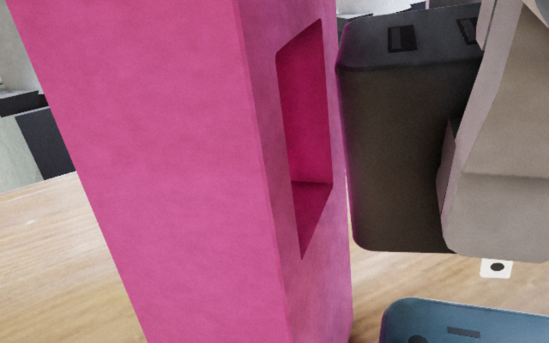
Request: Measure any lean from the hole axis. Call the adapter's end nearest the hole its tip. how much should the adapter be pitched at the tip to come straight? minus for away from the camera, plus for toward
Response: -5.0°

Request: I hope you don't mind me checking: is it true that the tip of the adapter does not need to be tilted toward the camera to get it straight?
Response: Yes

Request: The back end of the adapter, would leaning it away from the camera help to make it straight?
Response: No

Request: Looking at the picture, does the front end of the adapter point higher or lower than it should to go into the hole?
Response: lower
